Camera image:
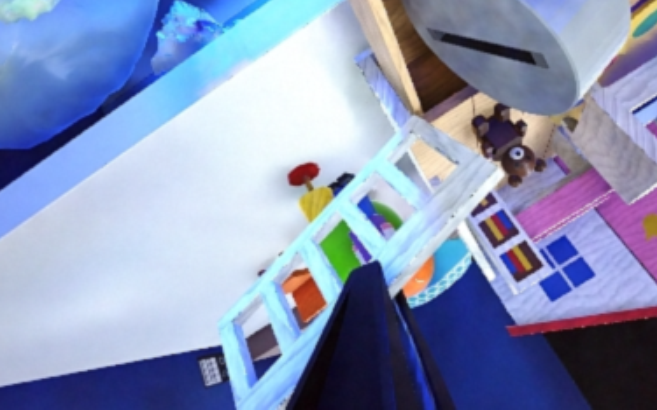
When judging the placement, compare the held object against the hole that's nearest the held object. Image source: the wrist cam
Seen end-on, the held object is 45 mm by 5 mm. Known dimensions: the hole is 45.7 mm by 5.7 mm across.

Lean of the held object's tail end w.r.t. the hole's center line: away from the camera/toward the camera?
away

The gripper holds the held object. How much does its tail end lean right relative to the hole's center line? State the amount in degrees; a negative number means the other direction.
-3

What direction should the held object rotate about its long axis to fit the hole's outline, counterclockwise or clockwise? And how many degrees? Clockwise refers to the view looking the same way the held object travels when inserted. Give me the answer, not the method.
clockwise, 1°

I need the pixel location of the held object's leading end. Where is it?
(454, 140)

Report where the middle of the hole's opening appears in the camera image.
(479, 45)

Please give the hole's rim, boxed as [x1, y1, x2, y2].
[433, 30, 536, 65]

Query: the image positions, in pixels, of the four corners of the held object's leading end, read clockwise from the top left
(413, 113), (498, 166), (505, 175), (420, 121)

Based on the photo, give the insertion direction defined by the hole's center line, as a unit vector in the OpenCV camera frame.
[0.65, -0.75, 0.13]

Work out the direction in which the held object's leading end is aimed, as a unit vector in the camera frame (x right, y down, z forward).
[0.69, -0.72, 0.07]

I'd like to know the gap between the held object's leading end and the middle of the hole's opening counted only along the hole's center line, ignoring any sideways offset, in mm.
31.2 mm

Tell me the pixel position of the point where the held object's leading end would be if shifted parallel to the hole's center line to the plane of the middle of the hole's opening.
(511, 72)
